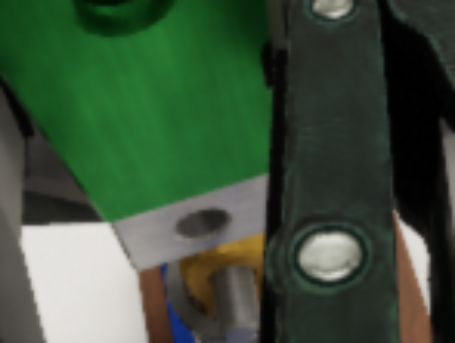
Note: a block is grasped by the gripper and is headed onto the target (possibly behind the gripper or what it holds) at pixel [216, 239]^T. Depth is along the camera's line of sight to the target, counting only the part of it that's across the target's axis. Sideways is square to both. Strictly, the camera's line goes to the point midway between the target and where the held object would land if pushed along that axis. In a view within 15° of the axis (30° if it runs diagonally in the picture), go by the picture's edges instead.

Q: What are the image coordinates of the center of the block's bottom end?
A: (195, 202)
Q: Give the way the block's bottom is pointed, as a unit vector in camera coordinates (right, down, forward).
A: [0.18, 0.58, 0.79]
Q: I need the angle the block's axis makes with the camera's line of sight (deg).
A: 30.6
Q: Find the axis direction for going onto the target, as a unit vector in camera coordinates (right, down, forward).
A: [0.26, 0.55, 0.80]
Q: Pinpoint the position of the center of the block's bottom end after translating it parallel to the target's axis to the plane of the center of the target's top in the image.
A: (215, 238)
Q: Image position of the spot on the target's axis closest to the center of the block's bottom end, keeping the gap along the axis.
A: (197, 203)
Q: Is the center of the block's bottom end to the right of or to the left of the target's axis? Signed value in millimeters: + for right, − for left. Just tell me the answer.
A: -0.2
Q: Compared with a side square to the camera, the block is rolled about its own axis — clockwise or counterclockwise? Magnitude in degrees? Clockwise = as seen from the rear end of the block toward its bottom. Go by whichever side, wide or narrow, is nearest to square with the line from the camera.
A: 1.4 degrees clockwise
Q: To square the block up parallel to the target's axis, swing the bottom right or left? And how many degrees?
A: 5.0 degrees right
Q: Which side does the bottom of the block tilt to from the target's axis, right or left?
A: left
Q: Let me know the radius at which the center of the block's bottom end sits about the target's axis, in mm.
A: 0.4
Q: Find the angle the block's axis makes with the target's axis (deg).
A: 5.0
